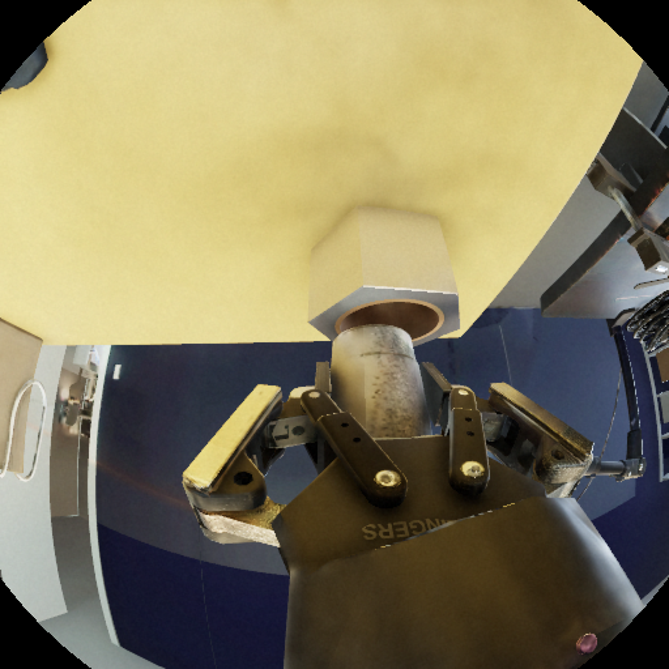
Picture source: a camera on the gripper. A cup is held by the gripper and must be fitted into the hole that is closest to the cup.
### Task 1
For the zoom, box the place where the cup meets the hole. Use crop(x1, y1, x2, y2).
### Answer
crop(230, 260, 480, 510)
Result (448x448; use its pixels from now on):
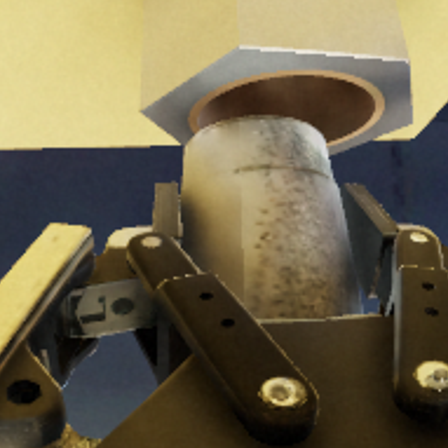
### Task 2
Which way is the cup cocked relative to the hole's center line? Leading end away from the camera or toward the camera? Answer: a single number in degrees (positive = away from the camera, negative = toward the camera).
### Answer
3
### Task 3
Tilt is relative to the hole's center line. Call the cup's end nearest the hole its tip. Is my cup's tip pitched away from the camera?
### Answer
Yes.
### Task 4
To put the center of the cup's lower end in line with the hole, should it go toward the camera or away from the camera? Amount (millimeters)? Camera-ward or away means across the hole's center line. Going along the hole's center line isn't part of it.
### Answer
6.2 mm toward
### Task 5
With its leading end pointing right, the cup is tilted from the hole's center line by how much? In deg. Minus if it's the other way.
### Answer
-1
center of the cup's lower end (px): (254, 145)
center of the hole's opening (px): (287, 119)
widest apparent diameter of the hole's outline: 178 px
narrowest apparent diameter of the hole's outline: 74 px
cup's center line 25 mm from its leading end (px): (258, 215)
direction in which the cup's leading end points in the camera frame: [-0.01, -0.91, 0.42]
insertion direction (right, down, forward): [-0.01, -0.92, 0.38]
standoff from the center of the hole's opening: 6.4 mm
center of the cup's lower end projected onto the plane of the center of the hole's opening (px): (253, 128)
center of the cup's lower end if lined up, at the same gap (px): (288, 136)
